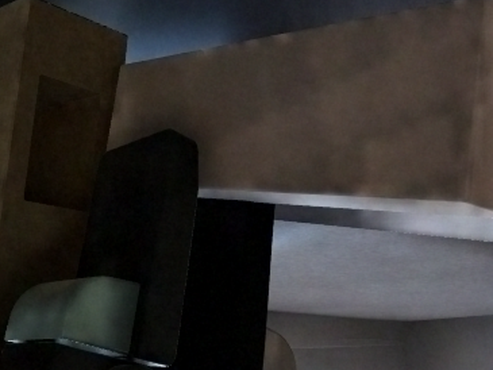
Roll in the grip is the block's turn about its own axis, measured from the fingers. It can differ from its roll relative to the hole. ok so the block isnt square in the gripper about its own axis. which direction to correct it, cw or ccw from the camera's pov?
cw

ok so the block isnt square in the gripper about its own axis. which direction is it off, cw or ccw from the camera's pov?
ccw

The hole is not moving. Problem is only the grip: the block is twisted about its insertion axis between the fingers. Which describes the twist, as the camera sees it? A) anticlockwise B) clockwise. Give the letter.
A

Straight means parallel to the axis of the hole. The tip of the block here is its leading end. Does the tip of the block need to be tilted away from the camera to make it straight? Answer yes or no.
no

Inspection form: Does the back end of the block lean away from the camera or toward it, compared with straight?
The back end leans 6° toward the camera.

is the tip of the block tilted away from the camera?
yes

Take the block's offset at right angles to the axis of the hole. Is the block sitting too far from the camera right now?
Yes

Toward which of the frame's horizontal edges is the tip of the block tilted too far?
Toward the top edge
